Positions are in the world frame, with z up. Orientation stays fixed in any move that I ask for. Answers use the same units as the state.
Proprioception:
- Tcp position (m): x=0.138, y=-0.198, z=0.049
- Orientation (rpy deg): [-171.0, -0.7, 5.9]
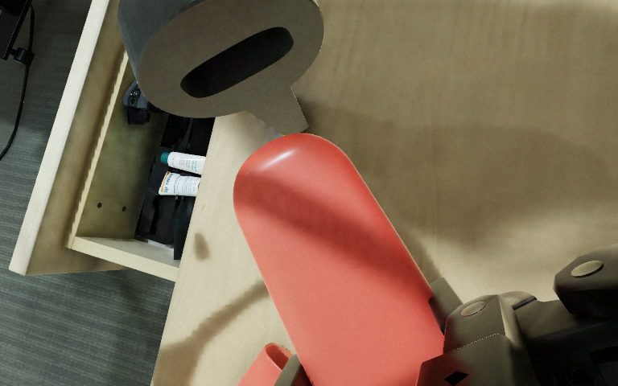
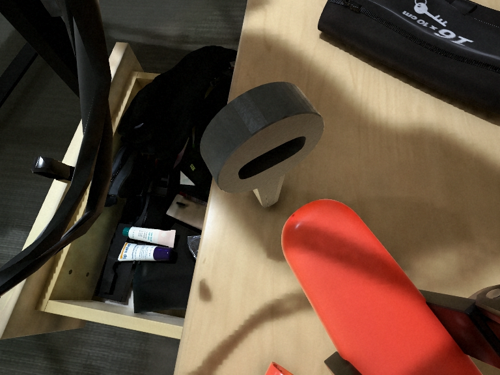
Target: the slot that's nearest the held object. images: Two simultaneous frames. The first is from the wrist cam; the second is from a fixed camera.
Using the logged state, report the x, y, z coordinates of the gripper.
x=0.138, y=-0.198, z=0.049
